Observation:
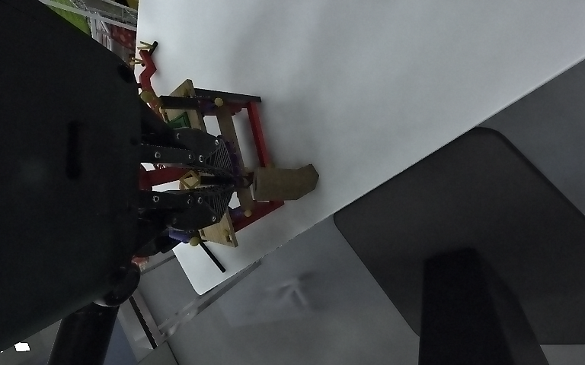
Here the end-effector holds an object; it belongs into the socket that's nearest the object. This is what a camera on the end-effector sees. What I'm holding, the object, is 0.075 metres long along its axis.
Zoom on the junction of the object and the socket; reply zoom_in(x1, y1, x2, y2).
zoom_in(180, 130, 280, 230)
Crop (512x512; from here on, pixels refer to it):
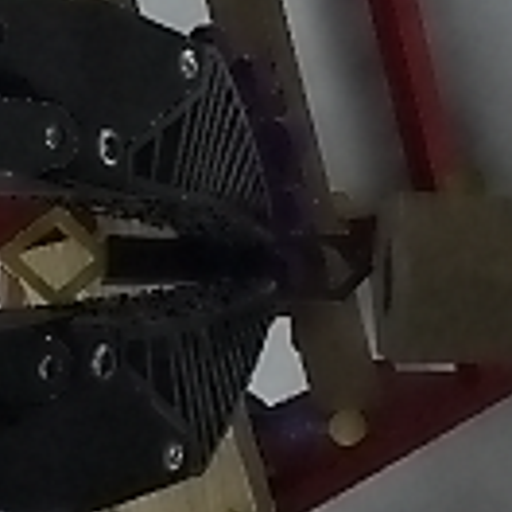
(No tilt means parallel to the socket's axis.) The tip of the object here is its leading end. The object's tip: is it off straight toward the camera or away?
Away, by 9°.
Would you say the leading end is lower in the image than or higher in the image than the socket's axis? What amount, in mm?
higher, 1.7 mm
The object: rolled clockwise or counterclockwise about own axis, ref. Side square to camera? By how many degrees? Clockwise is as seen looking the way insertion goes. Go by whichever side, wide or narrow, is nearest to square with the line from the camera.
Hard to tell from this view: probably between 4° counterclockwise and 32° counterclockwise. A closer look or another angle would help.
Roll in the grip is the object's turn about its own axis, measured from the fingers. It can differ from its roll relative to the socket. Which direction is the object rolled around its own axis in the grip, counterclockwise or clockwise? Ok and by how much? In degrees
Can't tell exactly from this view: probably between 11° clockwise and 17° counterclockwise. I'd look again from closer, or from another side.
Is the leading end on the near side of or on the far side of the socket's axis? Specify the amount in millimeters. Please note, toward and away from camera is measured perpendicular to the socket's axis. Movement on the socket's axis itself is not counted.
Hard to tell from this view: probably between 7.0 mm to the near side and 12.0 mm to the far side. I'd look again from closer, or from another side.
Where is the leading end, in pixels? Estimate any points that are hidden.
(372, 269)
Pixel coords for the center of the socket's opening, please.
(387, 277)
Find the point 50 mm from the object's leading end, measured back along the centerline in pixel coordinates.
(137, 261)
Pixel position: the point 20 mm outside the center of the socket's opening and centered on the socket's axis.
(298, 276)
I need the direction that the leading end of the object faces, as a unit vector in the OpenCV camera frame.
[0.85, 0.03, 0.53]
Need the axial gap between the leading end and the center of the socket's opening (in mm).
3.2 mm
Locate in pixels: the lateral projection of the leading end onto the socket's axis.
(373, 277)
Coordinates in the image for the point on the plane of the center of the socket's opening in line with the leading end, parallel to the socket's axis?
(386, 269)
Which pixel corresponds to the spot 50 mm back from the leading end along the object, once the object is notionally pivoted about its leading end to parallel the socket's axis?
(135, 265)
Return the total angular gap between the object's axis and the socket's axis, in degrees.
9°
